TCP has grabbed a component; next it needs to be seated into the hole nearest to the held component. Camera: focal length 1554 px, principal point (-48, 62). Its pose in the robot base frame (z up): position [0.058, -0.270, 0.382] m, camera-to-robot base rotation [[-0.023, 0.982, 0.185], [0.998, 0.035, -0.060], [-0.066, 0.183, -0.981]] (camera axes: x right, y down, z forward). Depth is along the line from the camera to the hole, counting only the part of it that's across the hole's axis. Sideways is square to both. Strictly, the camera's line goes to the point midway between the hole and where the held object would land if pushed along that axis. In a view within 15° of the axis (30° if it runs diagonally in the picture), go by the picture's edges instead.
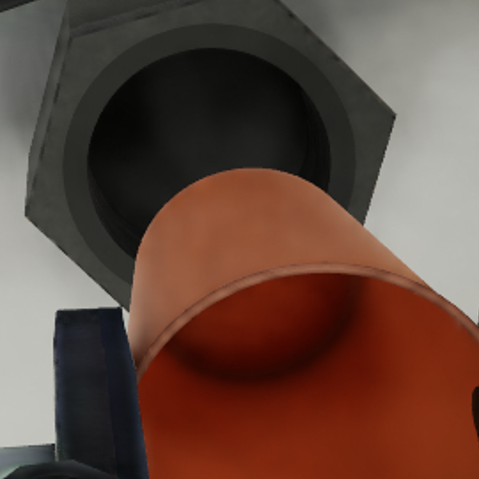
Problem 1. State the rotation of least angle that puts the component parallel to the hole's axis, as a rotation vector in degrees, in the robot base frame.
[1, -2, 0]
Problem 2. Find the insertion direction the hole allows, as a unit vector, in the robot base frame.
[0.00, 0.00, -1.00]
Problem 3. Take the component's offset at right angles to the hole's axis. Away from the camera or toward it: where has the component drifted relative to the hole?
Away from it
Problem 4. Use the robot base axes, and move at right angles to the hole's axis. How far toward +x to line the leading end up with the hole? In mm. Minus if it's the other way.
-6.5
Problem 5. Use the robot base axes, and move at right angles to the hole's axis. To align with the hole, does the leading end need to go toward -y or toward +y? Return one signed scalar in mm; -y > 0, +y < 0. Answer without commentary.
2.5
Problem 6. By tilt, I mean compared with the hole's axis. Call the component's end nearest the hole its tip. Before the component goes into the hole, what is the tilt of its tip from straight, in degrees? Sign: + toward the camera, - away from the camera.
+2°
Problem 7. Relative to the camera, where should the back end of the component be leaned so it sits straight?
Toward the camera
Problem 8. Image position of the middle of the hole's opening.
(208, 167)
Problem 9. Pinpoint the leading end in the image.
(247, 274)
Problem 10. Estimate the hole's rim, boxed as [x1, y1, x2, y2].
[86, 47, 330, 282]
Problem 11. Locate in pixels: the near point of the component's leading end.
(208, 172)
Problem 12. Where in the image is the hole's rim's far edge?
(249, 275)
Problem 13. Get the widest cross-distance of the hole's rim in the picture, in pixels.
245
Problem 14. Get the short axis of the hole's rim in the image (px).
232
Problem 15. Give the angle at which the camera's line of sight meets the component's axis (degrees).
22
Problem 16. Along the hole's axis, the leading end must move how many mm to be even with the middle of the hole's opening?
31.2 mm
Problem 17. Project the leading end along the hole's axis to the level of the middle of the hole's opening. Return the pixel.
(222, 208)
